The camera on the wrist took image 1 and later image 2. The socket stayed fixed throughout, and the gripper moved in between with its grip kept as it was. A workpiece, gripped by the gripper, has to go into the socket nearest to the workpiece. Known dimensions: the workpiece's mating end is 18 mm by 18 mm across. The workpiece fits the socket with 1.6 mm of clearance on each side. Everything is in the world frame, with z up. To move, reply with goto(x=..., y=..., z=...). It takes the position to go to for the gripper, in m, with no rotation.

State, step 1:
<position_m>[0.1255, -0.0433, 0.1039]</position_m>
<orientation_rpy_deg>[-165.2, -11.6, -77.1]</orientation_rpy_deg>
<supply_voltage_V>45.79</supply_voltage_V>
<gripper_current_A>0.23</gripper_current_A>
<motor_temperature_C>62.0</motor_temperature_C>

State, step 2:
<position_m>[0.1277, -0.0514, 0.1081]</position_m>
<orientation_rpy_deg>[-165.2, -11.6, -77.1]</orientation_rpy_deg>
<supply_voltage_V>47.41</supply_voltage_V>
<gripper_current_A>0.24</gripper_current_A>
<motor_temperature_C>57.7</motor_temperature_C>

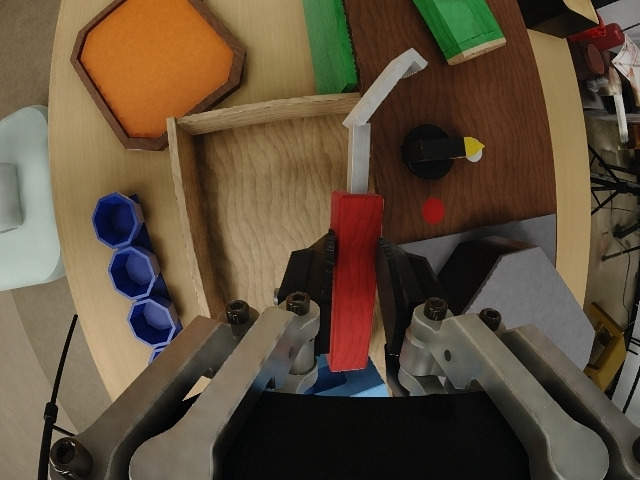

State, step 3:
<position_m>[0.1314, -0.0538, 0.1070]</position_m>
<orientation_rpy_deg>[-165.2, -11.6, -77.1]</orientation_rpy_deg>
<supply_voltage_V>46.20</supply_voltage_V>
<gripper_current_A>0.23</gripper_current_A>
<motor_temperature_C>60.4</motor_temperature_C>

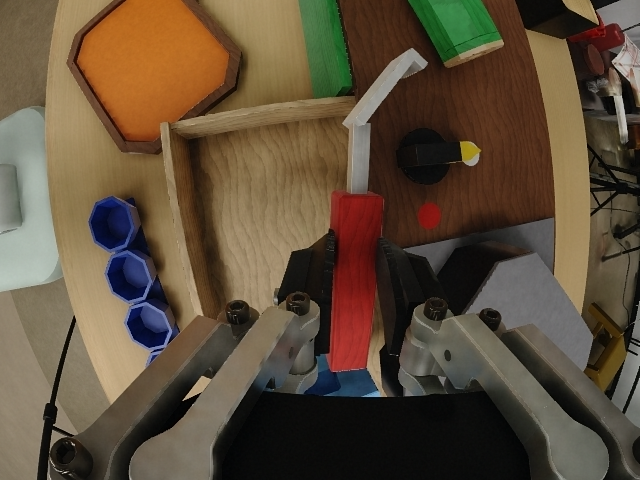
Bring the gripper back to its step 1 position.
goto(x=0.1255, y=-0.0433, z=0.1039)
